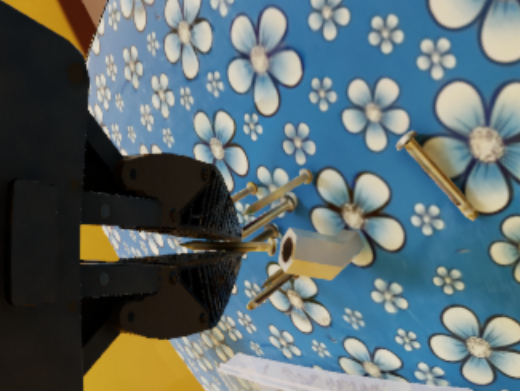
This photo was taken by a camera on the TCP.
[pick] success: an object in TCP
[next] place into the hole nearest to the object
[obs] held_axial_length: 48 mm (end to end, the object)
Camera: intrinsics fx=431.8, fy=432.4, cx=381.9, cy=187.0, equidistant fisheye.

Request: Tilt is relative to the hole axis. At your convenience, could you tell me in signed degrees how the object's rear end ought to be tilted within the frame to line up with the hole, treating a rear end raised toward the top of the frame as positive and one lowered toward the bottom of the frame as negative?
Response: +9°
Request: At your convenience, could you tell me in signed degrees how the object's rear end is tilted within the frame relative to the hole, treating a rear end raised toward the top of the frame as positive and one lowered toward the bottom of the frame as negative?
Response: -9°
